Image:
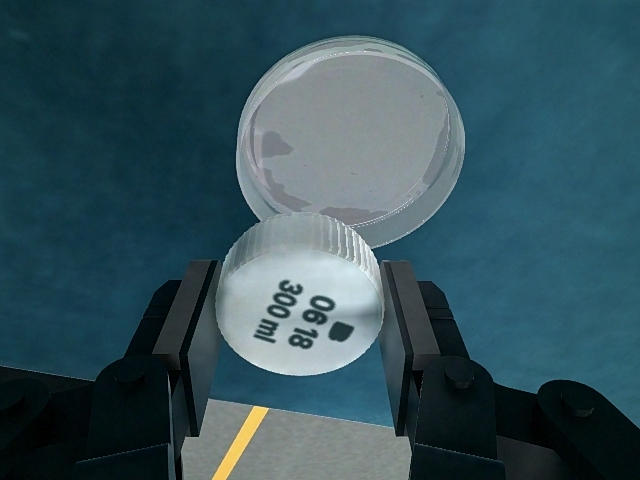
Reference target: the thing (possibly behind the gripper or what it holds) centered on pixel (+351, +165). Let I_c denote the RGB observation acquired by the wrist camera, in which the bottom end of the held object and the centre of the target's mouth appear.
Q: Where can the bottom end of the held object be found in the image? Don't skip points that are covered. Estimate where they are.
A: (301, 275)
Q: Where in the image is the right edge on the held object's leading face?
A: (375, 266)
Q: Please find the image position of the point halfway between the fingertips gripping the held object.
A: (300, 303)
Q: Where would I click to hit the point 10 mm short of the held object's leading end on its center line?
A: (300, 299)
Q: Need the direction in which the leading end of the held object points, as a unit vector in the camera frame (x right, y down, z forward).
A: [-0.01, -0.54, 0.84]
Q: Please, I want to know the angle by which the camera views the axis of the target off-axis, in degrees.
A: 32
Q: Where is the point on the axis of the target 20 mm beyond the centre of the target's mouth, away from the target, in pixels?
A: (363, 209)
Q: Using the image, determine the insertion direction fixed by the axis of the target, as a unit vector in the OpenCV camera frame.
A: [-0.09, -0.63, 0.77]
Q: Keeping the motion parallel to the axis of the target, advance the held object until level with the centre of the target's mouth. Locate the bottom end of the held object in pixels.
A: (297, 236)
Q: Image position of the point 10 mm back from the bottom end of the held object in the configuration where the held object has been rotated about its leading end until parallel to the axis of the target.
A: (303, 302)
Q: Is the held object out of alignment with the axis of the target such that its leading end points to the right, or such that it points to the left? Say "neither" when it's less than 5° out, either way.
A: neither
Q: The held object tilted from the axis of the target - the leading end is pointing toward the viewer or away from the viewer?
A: Away
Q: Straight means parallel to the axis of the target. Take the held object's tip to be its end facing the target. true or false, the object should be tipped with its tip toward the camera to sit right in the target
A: true
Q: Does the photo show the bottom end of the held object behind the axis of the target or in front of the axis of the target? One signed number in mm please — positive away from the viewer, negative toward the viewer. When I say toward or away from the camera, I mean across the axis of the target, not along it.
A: 21
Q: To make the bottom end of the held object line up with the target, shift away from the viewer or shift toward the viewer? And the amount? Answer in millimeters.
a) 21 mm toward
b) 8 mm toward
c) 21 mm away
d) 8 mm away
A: a
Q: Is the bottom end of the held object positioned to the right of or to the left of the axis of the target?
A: Left
